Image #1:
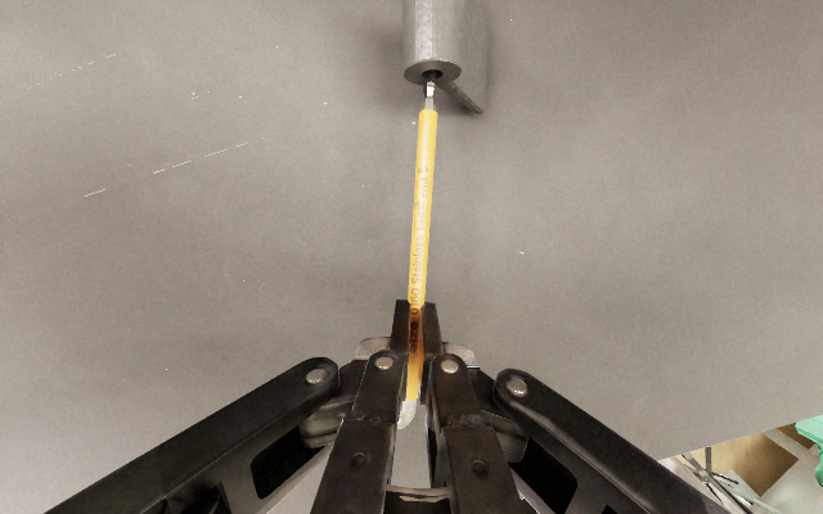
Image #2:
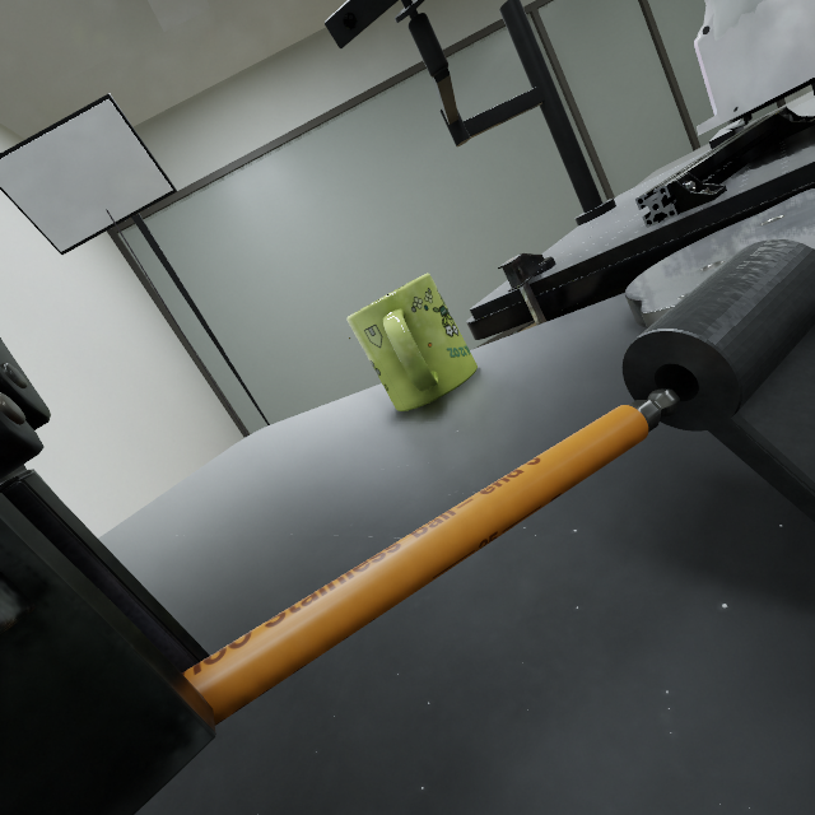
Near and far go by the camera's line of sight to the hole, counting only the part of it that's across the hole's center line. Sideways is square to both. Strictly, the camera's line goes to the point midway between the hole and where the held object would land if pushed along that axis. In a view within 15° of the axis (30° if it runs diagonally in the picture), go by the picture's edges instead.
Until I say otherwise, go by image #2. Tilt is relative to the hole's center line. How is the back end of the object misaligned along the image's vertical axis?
Tilted up

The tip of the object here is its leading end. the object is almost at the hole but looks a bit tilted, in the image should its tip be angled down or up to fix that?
its tip should be angled up.

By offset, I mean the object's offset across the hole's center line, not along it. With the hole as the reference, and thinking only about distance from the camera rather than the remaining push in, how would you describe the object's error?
Further from the camera than the target

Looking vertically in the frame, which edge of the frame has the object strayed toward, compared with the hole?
The bottom edge
